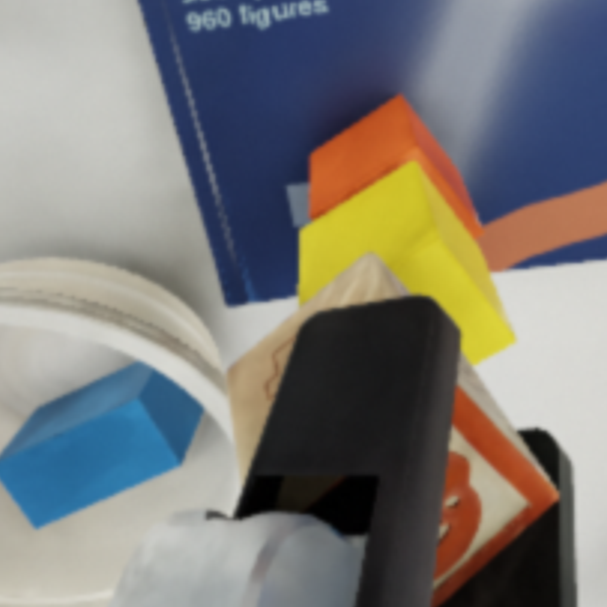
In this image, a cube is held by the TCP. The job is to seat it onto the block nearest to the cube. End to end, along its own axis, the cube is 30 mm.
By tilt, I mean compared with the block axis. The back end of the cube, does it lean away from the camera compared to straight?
No
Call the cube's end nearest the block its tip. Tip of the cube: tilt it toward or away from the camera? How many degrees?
Toward, 4°
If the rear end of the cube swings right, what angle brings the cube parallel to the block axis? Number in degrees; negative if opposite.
-14
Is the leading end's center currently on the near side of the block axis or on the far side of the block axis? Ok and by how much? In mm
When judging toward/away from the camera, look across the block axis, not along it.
Near side, 6 mm
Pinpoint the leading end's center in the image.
(349, 359)
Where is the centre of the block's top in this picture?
(411, 335)
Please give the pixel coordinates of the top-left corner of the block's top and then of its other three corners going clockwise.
(294, 326), (440, 239), (520, 344), (385, 418)
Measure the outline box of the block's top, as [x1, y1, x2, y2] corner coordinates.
[294, 239, 520, 418]
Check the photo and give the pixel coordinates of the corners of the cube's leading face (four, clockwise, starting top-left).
(218, 371), (369, 245), (462, 349), (331, 462)
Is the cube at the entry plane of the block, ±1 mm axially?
No
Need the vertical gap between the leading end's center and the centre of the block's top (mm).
9 mm
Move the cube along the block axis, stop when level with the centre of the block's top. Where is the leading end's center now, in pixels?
(347, 319)
